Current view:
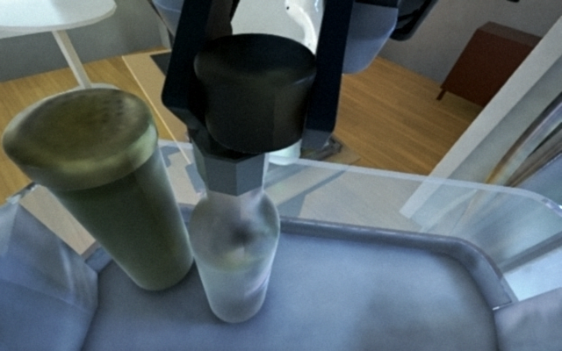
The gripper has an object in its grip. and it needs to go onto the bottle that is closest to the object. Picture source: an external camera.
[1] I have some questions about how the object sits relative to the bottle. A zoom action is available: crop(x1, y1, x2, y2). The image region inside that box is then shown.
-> crop(130, 0, 350, 220)
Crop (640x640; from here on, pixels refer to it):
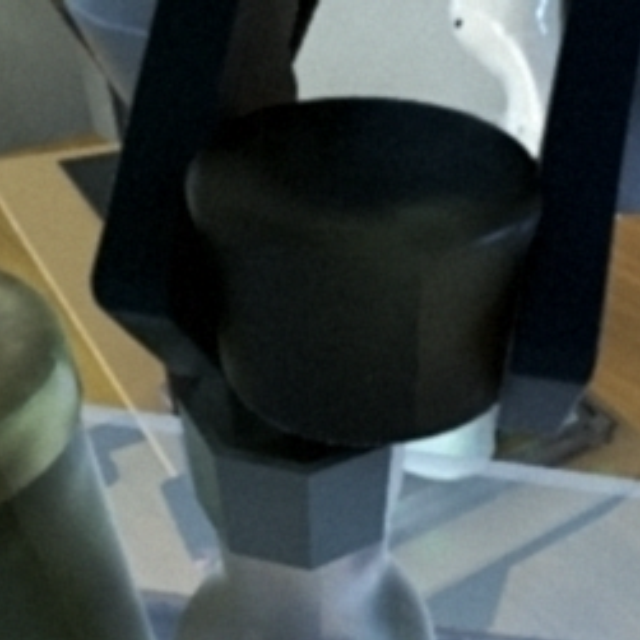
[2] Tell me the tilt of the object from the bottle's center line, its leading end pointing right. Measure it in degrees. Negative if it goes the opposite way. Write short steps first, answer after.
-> Leading end at (374, 349)
20 mm back along its center line: (373, 155)
If it were straight, that would be at (387, 157)
The difference has a component of 14.3 px left
At about 11.81 px/mm, that's 14.3 / 11.81 = 1.2 mm
Its top leans asin(1.2 / 20) = 3° that way, so its leading end points right
Answer: 3
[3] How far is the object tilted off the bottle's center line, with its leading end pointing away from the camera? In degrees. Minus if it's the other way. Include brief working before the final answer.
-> If it were straight, the object would be seen about 53° from end-on
It's seen about 53° from end-on
Its top leans 53 - 53 = 0°
Answer: 0
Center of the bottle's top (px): (298, 391)
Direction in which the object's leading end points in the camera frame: [-0.06, 0.66, 0.75]
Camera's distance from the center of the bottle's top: 8.3 cm
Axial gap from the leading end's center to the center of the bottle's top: 6.5 mm
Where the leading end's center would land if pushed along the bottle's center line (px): (370, 396)
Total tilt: 3 degrees
